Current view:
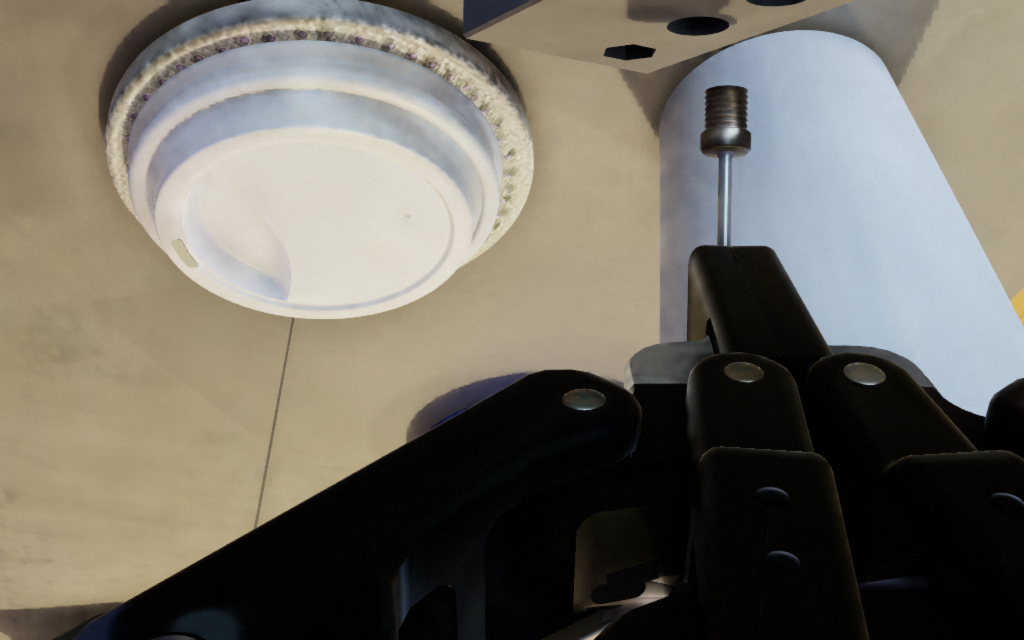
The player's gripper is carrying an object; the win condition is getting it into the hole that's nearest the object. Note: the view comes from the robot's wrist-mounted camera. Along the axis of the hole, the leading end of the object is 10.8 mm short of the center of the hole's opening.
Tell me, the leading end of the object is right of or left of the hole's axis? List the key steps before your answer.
Leading end at [726, 91], hole at [697, 26]
Gap along the axis ≈ 10.8 mm
Pushed straight in, it lands at [726, 22]
Its miss has a component of 28.9 px right
Scale that way ≈ 6.59 px/mm
Offset = 28.9 / 6.59 = 4.4 mm
Final answer: Right
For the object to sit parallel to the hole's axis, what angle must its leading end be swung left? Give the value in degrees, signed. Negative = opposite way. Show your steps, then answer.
Leading end at [726, 91]
20 mm back along its center line: [724, 220]
If it were straight, that would be at [725, 222]
The difference has a component of 1.5 px left
At about 6.72 px/mm, that's 1.5 / 6.72 = 0.2 mm
Its back end leans asin(0.2 / 20) = 1° that way, so its leading end points right
Final answer: 1
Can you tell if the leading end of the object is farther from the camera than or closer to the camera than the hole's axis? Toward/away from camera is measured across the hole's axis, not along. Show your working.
Leading end at [726, 91], hole at [697, 26]
Gap along the axis ≈ 10.8 mm
Pushed straight in, it lands at [726, 22]
Its miss has a component of 3.0 px closer to the camera
Scale that way ≈ 1.99 px/mm
Offset = 3.0 / 1.99 = 1.5 mm
Final answer: Closer
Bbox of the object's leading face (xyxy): [705, 85, 748, 98]
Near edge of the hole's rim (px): [697, 16]
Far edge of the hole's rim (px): [698, 35]
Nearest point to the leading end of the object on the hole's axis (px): [697, 95]
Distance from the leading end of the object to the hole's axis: 4.6 mm
